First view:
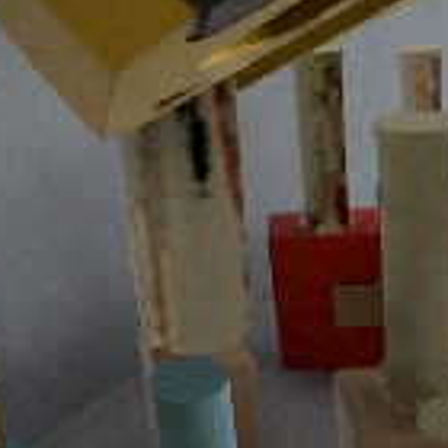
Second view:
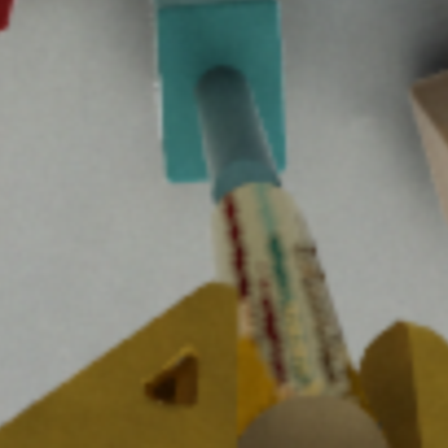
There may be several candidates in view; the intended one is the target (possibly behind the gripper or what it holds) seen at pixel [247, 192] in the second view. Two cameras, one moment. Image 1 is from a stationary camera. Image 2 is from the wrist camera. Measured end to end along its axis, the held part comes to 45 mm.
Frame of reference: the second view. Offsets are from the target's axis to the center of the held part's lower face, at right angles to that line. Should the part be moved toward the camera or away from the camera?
toward the camera

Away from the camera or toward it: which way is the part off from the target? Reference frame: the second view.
away

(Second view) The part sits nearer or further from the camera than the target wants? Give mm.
Further, 2 mm.
